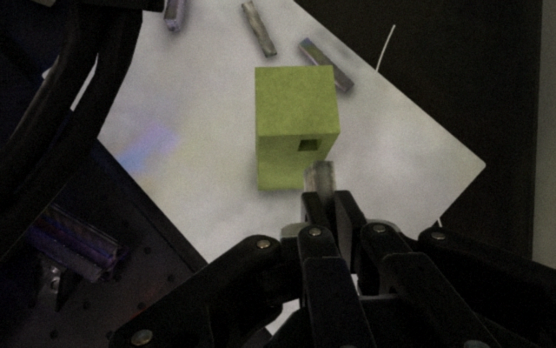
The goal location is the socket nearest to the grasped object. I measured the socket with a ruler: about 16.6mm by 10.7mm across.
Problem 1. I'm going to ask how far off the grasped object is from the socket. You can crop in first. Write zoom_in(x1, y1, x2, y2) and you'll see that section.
zoom_in(270, 110, 370, 210)
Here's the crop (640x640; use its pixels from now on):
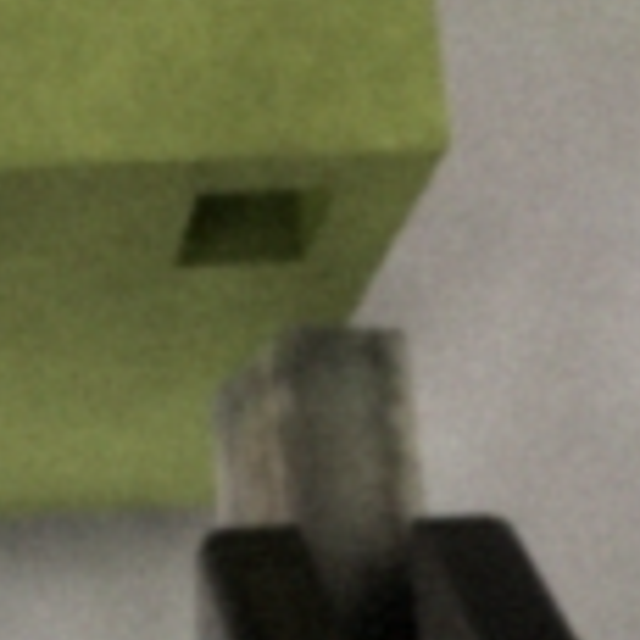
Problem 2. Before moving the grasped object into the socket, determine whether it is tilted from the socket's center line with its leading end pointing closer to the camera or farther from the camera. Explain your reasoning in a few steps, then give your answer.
Leading end at (304, 359)
10 mm back along its center line: (316, 480)
If it were straight, that would be at (317, 483)
The difference has a component of 2.7 px closer to the camera
At about 3.07 px/mm, that's 2.7 / 3.07 = 0.9 mm
Its rear end leans asin(0.9 / 10) = 5° that way, so its leading end points farther from the camera
Final answer: farther
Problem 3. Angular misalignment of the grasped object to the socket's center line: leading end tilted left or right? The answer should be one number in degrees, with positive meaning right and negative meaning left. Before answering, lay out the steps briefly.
Leading end at (304, 359)
10 mm back along its center line: (316, 480)
If it were straight, that would be at (317, 483)
The difference has a component of 0.5 px left
At about 13.1 px/mm, that's 0.5 / 13.1 = 0.0 mm
Its rear end leans asin(0.0 / 10) = 0° that way
Final answer: 0
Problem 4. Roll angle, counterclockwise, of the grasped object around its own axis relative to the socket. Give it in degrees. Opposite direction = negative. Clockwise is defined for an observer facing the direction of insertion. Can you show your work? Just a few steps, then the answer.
Across its leading end, its midline runs from (246, 354) to (361, 363)
Matched to the socket, that would run from (242, 361) to (366, 357)
So it's rolled about 15° clockwise
Final answer: -15
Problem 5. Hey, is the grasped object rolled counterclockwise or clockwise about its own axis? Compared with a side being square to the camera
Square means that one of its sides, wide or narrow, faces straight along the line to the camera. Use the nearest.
clockwise
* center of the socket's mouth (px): (252, 229)
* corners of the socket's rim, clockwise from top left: (197, 193), (339, 187), (303, 262), (173, 267)
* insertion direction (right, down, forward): [-0.07, -0.96, 0.27]
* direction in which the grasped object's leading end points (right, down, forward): [-0.05, -0.93, 0.35]
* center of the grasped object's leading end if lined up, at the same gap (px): (264, 351)
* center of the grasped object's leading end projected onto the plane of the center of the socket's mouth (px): (292, 238)
